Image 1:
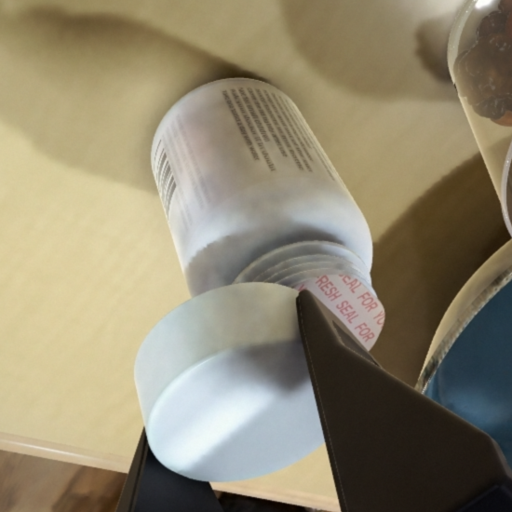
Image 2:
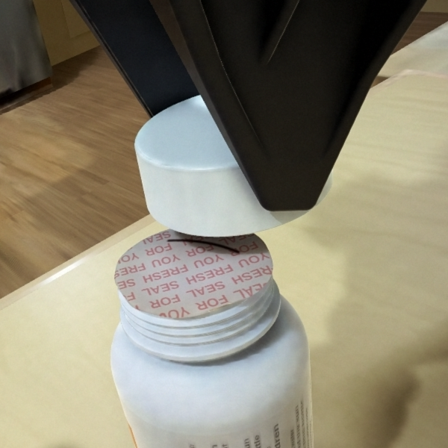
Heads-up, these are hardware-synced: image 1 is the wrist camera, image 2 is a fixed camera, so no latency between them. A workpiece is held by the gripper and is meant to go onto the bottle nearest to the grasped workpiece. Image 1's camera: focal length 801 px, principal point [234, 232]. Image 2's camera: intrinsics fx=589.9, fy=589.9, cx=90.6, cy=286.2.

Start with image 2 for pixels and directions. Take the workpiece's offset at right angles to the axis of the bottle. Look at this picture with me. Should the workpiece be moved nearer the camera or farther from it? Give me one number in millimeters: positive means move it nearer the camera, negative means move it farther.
+19 mm
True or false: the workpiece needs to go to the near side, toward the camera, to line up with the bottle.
True
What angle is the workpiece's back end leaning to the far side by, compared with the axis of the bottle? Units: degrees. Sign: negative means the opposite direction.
-0.3
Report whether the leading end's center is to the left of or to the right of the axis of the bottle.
Right
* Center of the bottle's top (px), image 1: [314, 336]
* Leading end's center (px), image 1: [233, 357]
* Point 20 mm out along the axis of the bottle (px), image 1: [343, 400]
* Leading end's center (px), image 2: [235, 186]
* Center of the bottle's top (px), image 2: [189, 265]
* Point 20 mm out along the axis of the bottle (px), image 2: [175, 190]
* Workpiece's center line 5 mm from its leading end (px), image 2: [233, 168]
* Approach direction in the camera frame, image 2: [0.24, 0.78, 0.57]
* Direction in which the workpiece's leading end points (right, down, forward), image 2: [0.25, 0.78, 0.57]
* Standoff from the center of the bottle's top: 8 mm
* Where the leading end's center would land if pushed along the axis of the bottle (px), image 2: [239, 214]
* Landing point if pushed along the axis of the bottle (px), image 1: [224, 331]
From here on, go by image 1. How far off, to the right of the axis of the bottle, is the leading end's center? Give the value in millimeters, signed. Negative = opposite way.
-19
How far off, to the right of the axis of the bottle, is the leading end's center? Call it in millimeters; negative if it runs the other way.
-19
